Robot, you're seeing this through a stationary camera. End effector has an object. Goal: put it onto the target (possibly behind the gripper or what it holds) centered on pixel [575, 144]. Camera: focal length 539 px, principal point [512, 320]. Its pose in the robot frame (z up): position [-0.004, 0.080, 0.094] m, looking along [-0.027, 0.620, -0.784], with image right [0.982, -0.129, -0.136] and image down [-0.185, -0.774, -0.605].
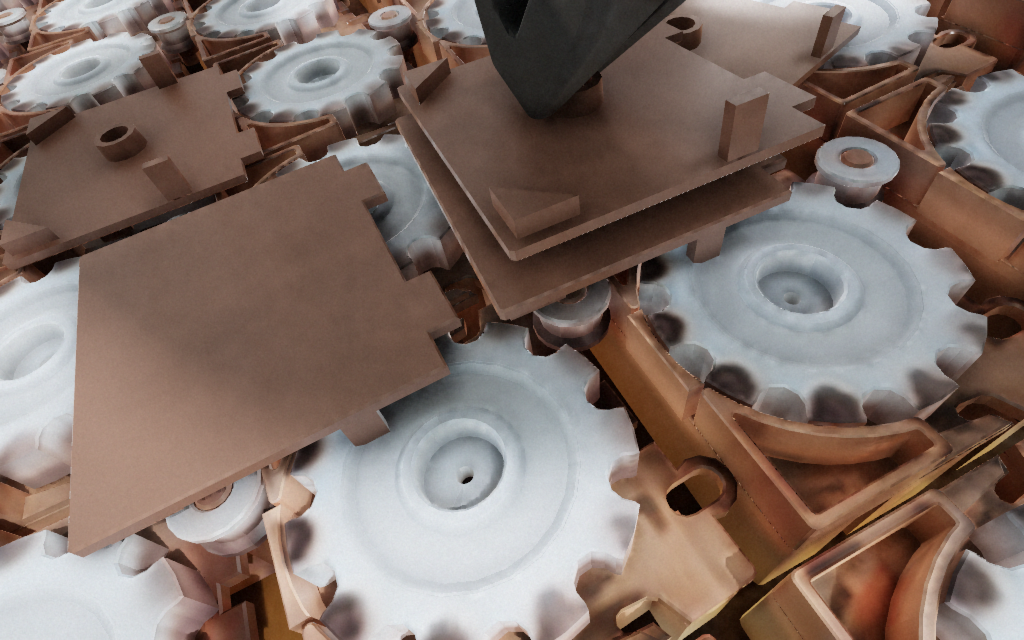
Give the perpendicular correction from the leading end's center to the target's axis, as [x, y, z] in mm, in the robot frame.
[-2.6, -1.2, 0.0]
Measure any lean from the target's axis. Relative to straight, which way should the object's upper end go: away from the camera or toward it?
Its upper end should go toward the camera.
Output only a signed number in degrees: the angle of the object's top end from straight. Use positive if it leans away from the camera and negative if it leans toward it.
4
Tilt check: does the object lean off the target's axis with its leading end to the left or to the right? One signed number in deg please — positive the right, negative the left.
1
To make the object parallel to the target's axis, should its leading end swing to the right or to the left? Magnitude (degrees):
left, 1°
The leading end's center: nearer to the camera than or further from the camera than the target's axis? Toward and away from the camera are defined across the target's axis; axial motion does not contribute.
further
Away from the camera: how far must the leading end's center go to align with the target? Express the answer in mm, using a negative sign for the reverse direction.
-2
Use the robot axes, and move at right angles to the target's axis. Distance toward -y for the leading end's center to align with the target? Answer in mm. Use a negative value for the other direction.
1
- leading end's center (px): [587, 109]
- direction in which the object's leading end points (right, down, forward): [0.15, 0.66, 0.74]
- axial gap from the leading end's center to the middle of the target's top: 5 mm
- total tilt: 4°
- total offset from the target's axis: 3 mm
